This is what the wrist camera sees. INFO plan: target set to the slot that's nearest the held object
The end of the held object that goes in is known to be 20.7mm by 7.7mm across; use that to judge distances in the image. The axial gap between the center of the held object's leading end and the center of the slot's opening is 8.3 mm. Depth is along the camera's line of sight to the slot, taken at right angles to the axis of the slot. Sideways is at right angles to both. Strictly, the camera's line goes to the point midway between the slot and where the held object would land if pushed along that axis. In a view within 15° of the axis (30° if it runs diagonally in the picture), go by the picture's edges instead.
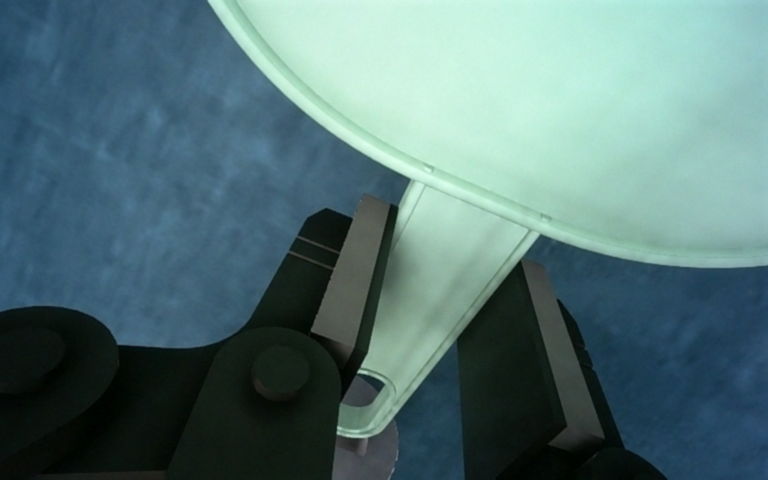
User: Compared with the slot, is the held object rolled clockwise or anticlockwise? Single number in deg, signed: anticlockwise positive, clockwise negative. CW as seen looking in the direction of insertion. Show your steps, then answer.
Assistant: Across its leading end, its midline runs from (319, 415) to (356, 428)
Matched to the slot, that would run from (319, 415) to (356, 429)
So it's rolled about 1° anticlockwise
=> 1

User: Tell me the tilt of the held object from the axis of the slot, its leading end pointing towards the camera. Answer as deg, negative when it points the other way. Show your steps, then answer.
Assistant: If it were straight, the held object would be seen about 32° from end-on
It's seen about 32° from end-on
Its back end leans 32 - 32 = 0°
=> 0

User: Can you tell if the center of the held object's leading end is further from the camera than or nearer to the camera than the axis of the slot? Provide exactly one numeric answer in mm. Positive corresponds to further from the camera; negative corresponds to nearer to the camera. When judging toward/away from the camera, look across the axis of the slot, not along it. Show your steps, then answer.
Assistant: Leading end at (338, 422), slot at (331, 428)
Gap along the axis ≈ 8.3 mm
Pushed straight in, it lands at (329, 437)
Its miss has a component of 8.7 px nearer to the camera
Scale that way ≈ 3.34 px/mm
Offset = 8.7 / 3.34 = 2.6 mm
=> -2.6

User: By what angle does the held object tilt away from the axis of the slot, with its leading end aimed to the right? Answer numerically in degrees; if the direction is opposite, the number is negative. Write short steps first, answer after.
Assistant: Leading end at (338, 422)
50 mm back along its center line: (413, 301)
If it were straight, that would be at (411, 298)
The difference has a component of 3.3 px to the right
At about 5.01 px/mm, that's 3.3 / 5.01 = 0.7 mm
Its back end leans asin(0.7 / 50) = 1° that way, so its leading end points to the left
=> -1
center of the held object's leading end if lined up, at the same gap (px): (340, 413)
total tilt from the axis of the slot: 1°
